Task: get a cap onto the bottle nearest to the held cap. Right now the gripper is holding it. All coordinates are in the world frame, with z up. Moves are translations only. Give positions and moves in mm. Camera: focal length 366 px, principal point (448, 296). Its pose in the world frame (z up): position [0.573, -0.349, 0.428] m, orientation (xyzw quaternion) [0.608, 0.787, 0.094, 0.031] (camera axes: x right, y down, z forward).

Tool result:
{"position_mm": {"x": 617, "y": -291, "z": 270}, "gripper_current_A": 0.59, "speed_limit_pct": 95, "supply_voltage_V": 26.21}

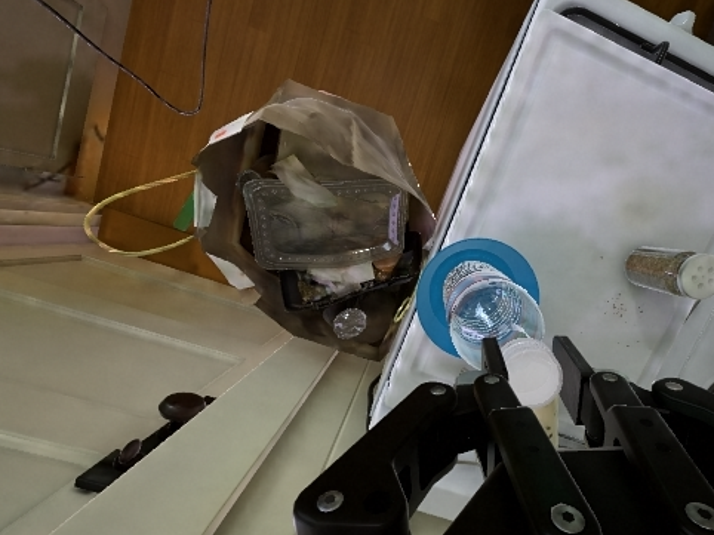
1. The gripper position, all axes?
{"x": 617, "y": -291, "z": 270}
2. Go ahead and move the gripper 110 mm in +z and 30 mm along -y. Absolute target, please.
{"x": 617, "y": -321, "z": 380}
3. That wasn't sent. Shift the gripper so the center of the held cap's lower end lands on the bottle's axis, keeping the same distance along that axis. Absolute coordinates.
{"x": 620, "y": -287, "z": 270}
